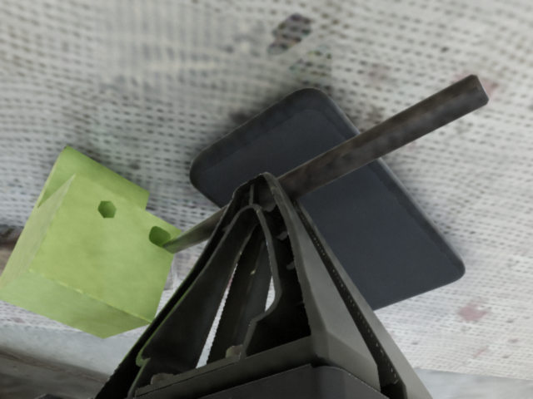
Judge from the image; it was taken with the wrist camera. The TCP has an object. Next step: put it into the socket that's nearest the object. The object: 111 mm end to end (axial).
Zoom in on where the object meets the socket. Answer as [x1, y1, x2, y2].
[140, 200, 250, 310]
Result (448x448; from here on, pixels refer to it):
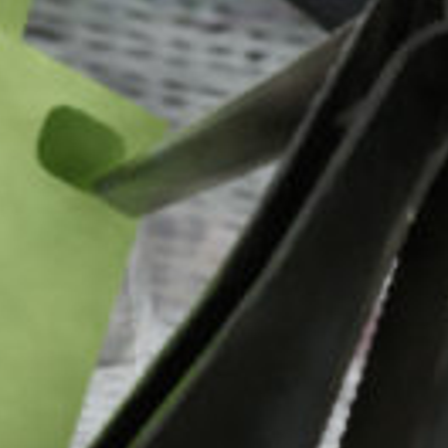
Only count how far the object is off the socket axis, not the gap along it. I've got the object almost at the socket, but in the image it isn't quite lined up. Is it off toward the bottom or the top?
bottom
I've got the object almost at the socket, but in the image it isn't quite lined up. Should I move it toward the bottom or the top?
top
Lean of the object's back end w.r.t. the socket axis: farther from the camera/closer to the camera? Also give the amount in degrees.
14° farther
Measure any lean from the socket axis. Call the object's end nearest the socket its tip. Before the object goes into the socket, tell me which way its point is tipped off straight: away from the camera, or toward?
Toward
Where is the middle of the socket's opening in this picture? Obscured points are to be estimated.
(81, 150)
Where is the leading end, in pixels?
(116, 200)
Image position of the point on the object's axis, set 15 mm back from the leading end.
(240, 136)
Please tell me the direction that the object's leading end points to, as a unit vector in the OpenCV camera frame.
[-0.78, 0.40, 0.47]
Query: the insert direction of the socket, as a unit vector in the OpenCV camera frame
[-0.66, 0.33, 0.67]
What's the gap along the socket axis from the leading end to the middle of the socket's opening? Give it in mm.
3.4 mm
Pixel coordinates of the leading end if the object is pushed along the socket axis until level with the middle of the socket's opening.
(95, 210)
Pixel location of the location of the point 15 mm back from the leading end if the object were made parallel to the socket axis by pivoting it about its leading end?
(213, 152)
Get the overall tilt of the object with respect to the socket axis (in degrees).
14
